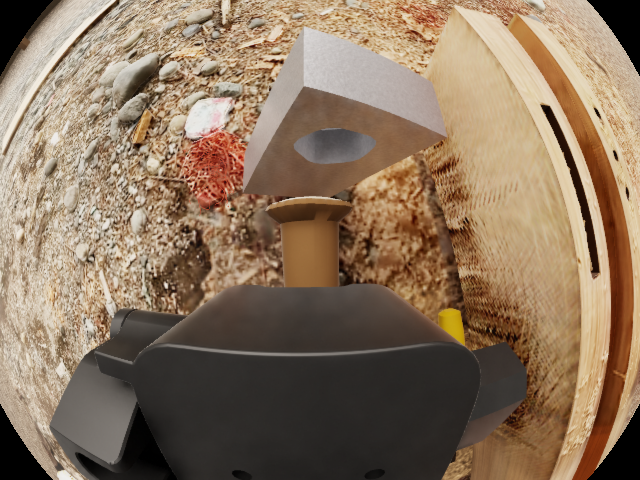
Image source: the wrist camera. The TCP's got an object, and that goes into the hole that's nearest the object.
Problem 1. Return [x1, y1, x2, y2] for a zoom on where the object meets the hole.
[210, 120, 460, 370]
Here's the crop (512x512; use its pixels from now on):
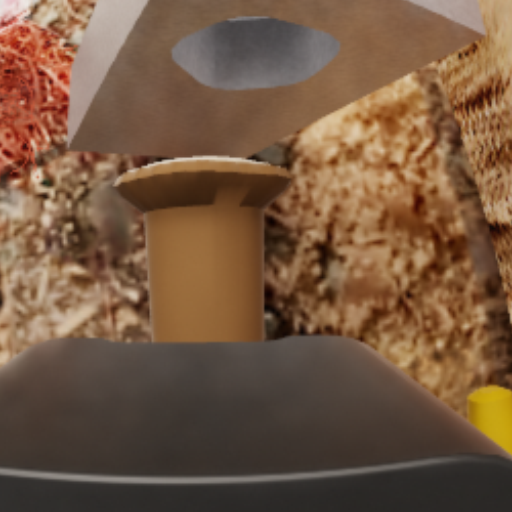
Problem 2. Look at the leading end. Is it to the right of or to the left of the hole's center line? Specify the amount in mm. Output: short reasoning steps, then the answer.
Leading end at (202, 164), hole at (256, 58)
Gap along the axis ≈ 36.1 mm
Pushed straight in, it lands at (199, 59)
Its miss has a component of 56.4 px left
Scale that way ≈ 3.08 px/mm
Offset = 56.4 / 3.08 = 18.3 mm
Answer: left, 18.3 mm
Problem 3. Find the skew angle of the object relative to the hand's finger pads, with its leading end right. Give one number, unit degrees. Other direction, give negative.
-1
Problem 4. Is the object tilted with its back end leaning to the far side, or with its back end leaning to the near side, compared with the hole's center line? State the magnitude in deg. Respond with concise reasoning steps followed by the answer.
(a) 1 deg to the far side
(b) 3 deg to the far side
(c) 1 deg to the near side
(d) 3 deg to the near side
If it were straight, the object would be seen about 75° from end-on
It's seen about 78° from end-on
Its back end leans 78 - 75 = 3° to the far side, so its leading end points to the near side
Answer: b
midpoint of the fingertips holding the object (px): (203, 391)
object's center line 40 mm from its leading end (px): (206, 296)
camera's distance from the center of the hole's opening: 16.9 cm
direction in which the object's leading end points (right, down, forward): [-0.04, -1.00, 0.04]
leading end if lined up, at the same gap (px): (261, 163)
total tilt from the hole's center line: 3 deg
